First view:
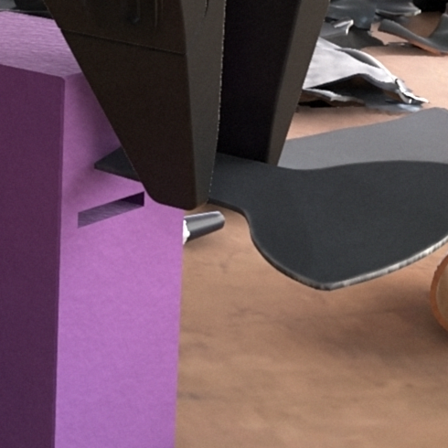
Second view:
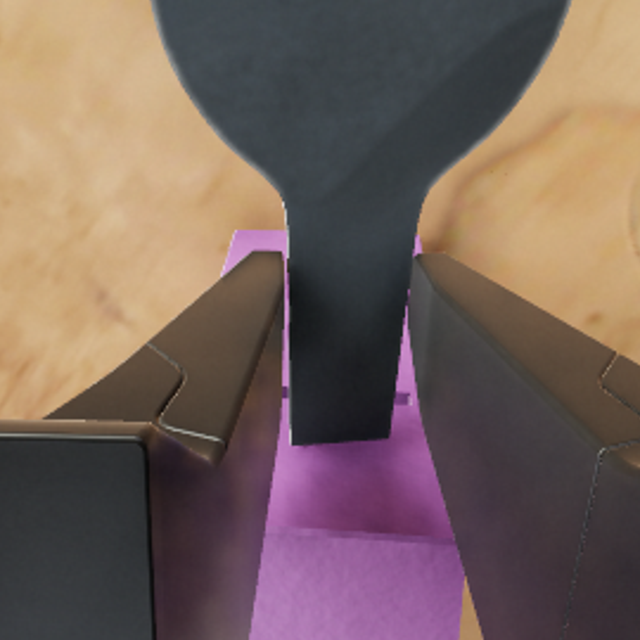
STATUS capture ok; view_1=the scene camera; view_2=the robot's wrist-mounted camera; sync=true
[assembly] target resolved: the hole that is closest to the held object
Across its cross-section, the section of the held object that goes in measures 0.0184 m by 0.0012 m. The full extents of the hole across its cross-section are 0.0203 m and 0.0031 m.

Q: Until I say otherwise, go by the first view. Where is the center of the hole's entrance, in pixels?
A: (111, 209)
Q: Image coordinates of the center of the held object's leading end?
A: (117, 151)
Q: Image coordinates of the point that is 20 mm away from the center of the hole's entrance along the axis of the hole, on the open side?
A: (196, 230)
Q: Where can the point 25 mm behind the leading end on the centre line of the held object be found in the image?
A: (222, 179)
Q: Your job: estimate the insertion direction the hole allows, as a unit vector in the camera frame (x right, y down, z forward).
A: [-0.83, -0.17, 0.53]
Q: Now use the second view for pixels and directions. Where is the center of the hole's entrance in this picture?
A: (341, 395)
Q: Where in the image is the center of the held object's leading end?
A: (339, 440)
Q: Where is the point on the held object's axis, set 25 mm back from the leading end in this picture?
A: (349, 277)
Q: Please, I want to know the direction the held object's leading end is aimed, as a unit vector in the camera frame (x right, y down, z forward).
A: [-0.01, 0.93, 0.37]
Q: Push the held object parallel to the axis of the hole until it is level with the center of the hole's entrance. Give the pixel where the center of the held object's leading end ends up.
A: (339, 444)
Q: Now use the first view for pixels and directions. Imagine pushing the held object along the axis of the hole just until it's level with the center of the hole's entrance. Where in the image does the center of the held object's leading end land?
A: (114, 150)
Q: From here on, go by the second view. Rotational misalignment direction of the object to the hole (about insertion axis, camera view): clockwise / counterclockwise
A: counterclockwise
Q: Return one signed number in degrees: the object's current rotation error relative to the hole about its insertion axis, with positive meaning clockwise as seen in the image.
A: -13.0
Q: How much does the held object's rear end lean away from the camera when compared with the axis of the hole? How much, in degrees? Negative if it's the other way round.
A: +0.8
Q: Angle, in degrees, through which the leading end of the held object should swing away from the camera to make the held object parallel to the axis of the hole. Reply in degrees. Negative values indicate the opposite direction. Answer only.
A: +0.8
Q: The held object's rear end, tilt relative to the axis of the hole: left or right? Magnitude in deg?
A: 1.9° right
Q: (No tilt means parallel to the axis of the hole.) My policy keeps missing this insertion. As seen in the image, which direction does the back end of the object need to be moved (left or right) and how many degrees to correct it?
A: Left, 1.9 degrees
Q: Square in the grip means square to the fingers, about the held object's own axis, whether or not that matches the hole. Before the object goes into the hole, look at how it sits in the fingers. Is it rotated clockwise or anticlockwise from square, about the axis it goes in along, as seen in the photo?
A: It's rotated anticlockwise from square.
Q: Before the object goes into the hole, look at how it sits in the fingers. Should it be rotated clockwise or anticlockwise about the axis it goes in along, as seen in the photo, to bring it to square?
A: It should be rotated clockwise.
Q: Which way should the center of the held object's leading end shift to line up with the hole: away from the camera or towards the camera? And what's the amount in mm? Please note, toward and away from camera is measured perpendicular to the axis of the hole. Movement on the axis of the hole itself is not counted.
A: 11.5 mm away
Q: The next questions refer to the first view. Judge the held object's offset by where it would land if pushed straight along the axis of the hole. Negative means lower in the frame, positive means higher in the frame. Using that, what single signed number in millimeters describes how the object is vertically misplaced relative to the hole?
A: +10.9 mm
